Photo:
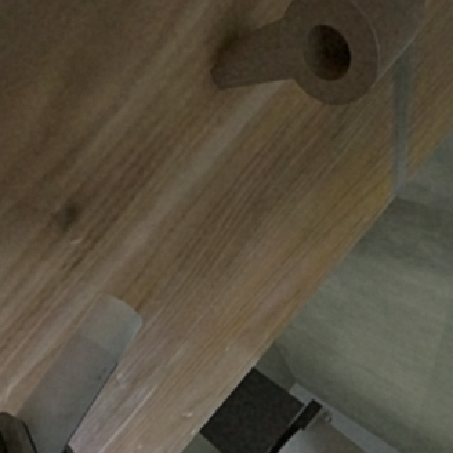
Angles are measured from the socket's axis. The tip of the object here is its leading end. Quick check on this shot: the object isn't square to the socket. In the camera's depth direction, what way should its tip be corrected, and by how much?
Toward the camera, 18°

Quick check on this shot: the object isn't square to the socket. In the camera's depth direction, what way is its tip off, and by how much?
Away from the camera, 18°

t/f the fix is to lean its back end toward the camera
false

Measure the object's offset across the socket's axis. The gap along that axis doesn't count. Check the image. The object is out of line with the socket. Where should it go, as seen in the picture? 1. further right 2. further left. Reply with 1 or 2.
2

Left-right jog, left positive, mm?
3.9 mm

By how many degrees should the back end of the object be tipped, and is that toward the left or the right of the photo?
6°, toward the left.

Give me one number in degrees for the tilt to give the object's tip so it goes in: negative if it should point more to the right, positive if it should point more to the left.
-6°

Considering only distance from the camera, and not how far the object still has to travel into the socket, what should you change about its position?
Move it farther from the camera

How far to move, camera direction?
2.3 mm away from the camera.

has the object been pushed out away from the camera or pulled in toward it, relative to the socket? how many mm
pulled in toward the camera, 2.3 mm
